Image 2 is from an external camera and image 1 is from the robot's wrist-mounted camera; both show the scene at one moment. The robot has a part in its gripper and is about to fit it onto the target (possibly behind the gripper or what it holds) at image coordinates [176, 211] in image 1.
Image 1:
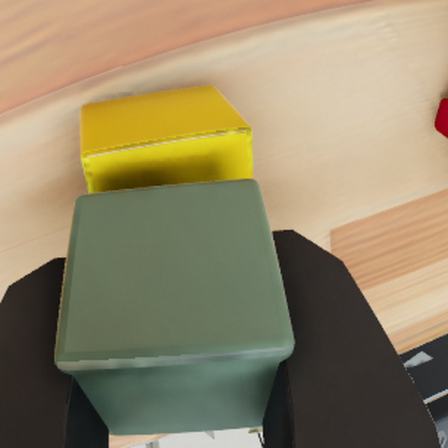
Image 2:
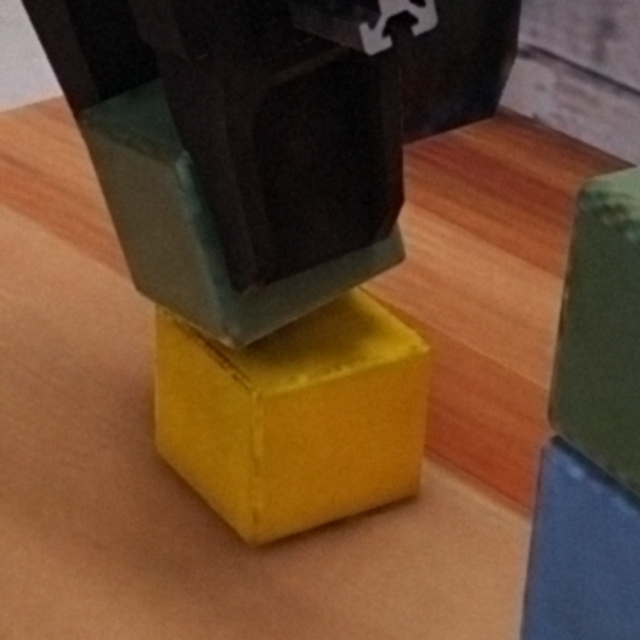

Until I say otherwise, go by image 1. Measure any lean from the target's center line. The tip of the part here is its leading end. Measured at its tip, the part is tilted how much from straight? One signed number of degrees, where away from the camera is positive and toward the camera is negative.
-12°
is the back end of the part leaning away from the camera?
yes
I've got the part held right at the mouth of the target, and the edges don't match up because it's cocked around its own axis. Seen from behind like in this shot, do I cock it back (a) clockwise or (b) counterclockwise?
a
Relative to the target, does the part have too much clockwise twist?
No.
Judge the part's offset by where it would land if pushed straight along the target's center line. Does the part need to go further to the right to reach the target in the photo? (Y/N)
Y
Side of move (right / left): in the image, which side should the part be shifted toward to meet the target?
Right
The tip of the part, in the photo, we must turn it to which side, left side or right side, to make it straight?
left
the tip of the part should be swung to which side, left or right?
left
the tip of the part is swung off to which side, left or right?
right
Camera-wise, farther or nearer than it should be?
Farther
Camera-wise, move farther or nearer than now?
Nearer
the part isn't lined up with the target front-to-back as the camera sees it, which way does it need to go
forward, toward the camera
